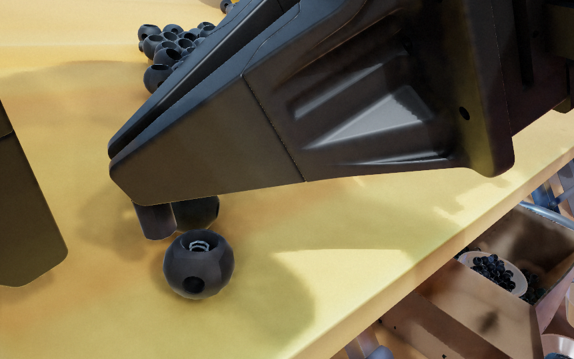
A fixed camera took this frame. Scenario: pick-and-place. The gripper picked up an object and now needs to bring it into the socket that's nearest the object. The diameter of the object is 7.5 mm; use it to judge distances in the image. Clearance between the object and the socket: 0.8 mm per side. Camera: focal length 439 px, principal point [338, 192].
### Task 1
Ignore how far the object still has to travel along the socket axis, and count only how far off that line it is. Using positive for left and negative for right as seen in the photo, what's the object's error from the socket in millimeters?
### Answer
+9 mm

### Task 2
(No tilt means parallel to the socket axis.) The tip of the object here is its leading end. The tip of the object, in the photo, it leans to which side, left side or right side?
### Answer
right

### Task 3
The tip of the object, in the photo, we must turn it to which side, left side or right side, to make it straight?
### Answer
left
